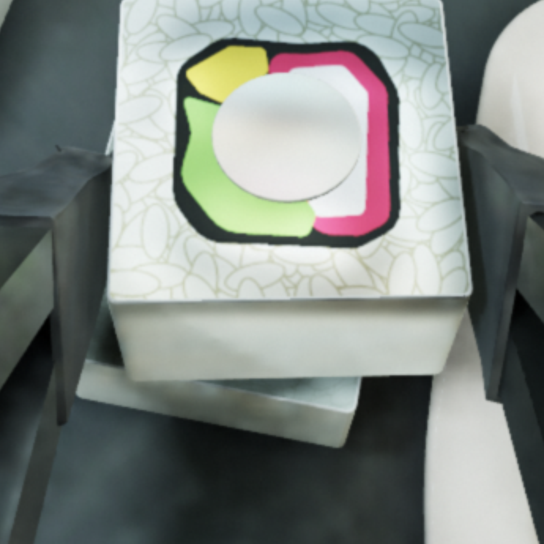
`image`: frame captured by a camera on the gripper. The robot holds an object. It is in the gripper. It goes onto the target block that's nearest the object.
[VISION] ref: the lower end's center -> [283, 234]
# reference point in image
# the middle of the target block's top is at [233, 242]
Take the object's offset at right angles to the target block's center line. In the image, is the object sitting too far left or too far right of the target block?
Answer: Right
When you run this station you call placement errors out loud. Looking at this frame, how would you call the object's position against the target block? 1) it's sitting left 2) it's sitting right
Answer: 2
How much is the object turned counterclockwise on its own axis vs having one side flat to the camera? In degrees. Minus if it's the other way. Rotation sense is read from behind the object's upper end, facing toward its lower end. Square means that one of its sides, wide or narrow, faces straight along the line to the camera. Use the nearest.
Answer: 3.5
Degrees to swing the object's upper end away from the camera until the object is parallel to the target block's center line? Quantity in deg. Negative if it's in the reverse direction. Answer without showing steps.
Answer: -6.1
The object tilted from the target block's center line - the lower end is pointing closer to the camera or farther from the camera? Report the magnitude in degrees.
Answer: 6.1° closer
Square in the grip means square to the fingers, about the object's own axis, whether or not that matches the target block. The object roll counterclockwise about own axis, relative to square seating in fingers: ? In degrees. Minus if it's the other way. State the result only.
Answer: 0.7
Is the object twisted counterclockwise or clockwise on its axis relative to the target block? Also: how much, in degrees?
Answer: 12.5° counterclockwise
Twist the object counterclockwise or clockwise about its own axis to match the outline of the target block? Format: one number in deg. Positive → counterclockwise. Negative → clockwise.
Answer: -12.5
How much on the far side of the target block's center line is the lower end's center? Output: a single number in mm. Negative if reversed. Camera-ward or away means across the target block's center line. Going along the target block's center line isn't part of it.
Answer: -0.3
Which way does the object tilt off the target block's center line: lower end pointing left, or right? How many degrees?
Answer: 0.2° left
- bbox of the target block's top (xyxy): [45, 86, 405, 414]
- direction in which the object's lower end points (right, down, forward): [-0.06, 0.48, 0.88]
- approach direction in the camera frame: [-0.06, 0.38, 0.92]
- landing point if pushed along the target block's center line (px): [282, 244]
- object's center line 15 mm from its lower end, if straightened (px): [285, 188]
